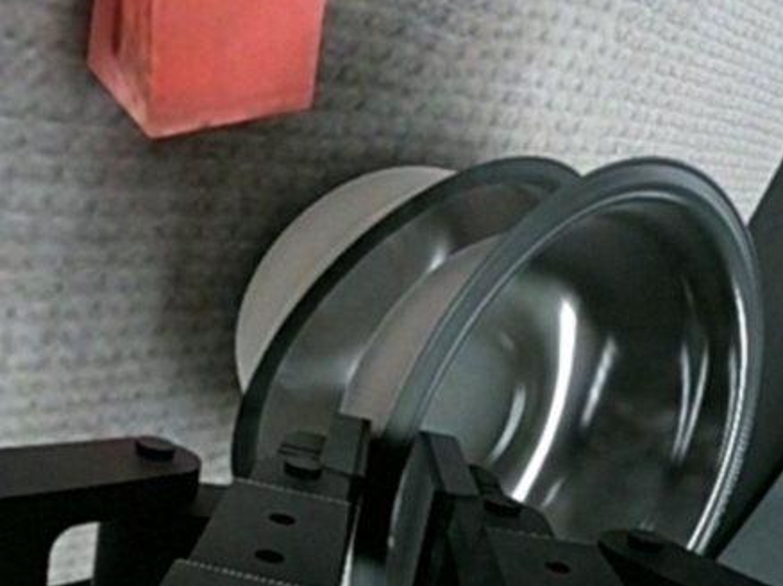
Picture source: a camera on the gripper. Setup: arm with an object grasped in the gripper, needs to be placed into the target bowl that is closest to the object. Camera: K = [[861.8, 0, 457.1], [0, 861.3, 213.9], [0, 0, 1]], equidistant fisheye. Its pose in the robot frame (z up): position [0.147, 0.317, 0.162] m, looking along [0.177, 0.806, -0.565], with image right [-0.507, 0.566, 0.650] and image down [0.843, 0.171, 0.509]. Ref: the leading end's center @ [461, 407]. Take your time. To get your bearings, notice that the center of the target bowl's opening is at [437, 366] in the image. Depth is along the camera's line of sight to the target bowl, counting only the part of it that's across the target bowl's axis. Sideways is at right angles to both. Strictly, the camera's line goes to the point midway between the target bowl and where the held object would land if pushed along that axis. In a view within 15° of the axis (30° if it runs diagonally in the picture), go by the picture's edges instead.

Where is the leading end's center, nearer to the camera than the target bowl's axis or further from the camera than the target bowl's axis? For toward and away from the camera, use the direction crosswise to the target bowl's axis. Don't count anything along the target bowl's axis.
Nearer
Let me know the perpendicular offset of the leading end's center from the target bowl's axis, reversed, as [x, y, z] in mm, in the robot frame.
[6.5, 24.7, 0.0]
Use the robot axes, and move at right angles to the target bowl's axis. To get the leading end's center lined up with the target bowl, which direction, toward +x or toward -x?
+x
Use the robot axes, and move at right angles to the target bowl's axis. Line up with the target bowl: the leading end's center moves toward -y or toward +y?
+y
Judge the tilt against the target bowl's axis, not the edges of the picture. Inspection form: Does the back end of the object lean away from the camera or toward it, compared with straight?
The back end leans 16° toward the camera.
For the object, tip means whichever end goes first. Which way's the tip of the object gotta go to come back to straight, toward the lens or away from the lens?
Toward
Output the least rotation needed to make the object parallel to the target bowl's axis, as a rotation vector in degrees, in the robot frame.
[-9, 19, 0]
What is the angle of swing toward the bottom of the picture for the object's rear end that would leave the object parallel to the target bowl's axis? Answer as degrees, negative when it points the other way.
14
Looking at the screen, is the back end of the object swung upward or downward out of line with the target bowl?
upward
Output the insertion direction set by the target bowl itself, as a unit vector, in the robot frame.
[0.00, 0.00, -1.00]
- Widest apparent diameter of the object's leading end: 293 px
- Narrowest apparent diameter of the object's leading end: 194 px
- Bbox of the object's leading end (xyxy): [341, 263, 558, 540]
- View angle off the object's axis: 50°
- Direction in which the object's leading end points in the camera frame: [-0.68, -0.18, 0.71]
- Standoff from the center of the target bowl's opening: 26.4 mm
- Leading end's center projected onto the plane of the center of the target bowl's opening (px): [394, 343]
